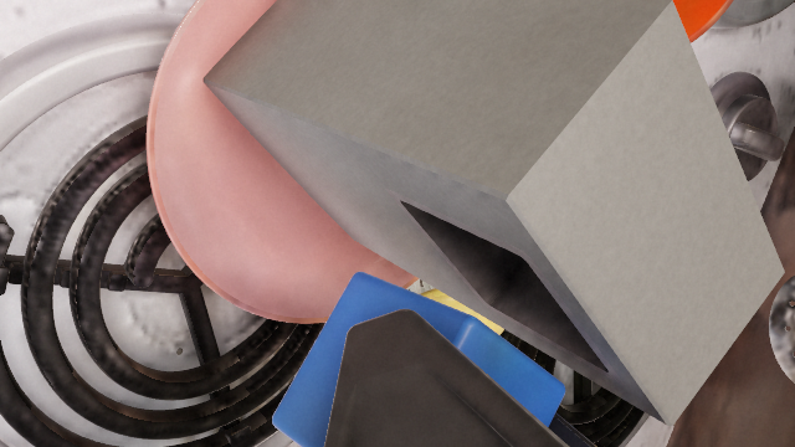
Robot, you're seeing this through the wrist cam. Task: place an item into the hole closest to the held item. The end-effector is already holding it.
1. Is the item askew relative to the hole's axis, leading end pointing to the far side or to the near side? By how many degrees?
near side, 1°
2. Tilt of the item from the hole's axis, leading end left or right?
left
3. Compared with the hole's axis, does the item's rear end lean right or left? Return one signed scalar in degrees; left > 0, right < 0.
-11
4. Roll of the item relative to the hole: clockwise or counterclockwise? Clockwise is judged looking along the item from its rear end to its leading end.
clockwise
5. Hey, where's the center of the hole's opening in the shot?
(502, 284)
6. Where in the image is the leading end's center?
(461, 326)
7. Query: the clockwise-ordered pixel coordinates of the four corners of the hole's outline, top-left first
(397, 198), (523, 257), (611, 374), (486, 304)
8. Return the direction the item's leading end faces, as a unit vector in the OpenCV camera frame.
[0.48, -0.85, 0.19]
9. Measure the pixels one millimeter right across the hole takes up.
6.0
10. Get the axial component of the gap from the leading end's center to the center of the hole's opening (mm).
9.5 mm
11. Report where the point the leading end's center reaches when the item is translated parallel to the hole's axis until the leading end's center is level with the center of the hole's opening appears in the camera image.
(496, 284)
